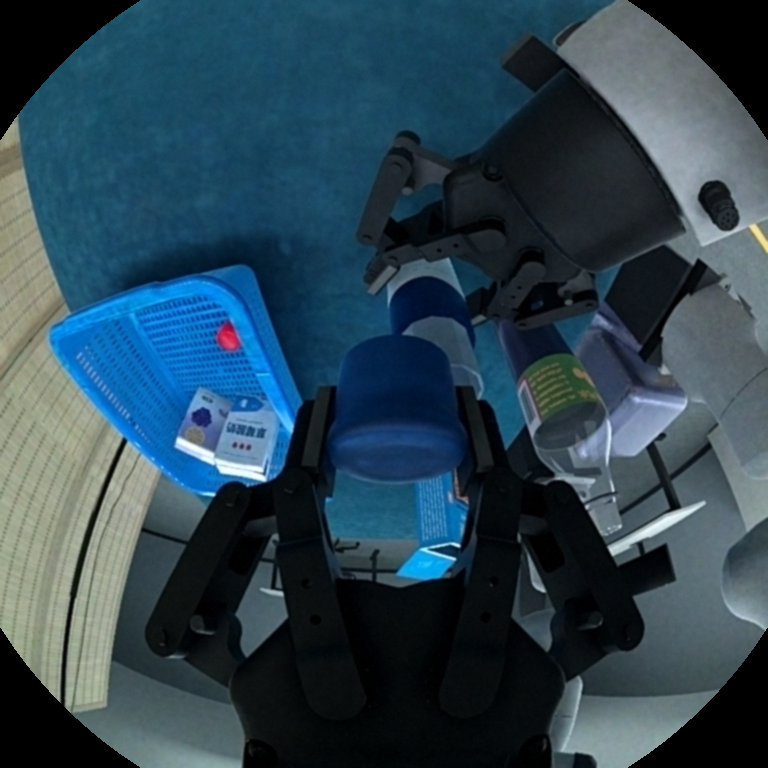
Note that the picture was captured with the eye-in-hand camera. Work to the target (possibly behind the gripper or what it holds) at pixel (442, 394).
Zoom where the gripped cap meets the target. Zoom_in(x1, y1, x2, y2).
zoom_in(230, 190, 580, 540)
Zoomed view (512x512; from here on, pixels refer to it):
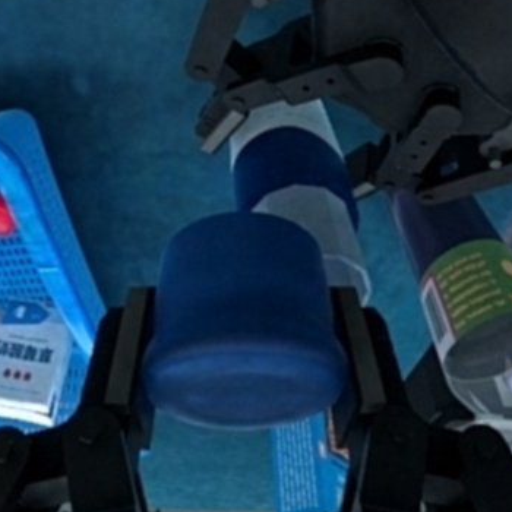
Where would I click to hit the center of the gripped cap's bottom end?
(242, 270)
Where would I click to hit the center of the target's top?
(311, 298)
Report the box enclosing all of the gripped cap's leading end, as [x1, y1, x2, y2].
[160, 211, 323, 315]
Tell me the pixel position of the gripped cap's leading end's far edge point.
(251, 315)
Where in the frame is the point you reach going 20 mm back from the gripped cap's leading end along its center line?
(243, 332)
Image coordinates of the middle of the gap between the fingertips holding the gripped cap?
(242, 322)
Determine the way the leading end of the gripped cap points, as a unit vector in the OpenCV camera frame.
[0.00, -0.80, 0.61]
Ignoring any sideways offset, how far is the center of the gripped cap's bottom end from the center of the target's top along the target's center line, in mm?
5.8 mm
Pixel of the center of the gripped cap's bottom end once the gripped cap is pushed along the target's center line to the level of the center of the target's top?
(241, 256)
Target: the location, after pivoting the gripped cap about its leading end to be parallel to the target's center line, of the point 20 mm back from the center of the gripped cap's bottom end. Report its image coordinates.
(244, 328)
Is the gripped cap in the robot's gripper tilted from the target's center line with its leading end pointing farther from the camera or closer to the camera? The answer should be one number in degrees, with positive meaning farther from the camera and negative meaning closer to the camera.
-6
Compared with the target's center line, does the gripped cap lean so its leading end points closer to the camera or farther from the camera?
closer
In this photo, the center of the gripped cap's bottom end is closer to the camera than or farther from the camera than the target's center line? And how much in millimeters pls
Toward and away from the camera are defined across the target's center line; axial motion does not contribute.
21.7 mm closer
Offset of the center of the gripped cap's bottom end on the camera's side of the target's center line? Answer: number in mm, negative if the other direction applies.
21.7
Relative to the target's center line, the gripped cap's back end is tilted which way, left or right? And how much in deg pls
1° left
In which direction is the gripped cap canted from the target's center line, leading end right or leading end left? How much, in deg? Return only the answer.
1° right
